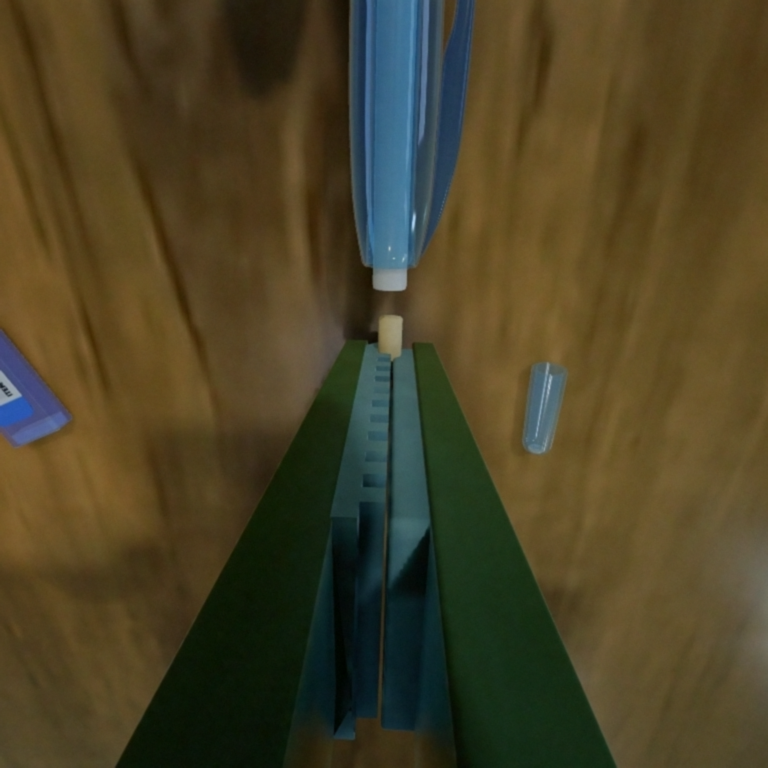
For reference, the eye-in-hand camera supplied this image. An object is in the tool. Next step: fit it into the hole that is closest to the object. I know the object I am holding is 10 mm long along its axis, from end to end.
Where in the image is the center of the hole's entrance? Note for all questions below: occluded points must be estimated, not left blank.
[389, 288]

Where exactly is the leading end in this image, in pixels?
[390, 316]

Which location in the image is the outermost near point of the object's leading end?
[390, 317]

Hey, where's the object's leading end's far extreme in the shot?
[390, 314]

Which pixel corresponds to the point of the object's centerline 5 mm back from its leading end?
[389, 349]

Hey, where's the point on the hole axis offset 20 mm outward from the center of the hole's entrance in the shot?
[386, 429]

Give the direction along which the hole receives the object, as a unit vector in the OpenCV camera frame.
[0.02, -0.94, -0.35]

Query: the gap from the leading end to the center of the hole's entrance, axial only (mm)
5.7

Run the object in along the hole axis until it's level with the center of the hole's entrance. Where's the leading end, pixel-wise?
[391, 277]

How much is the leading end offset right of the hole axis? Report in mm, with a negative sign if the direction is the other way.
0.3

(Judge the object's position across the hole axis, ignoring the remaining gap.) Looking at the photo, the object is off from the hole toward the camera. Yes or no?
No

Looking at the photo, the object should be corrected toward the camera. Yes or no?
Yes

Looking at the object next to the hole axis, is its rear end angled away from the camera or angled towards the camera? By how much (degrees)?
5° towards

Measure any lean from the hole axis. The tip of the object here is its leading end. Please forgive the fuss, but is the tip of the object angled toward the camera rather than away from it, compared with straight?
No
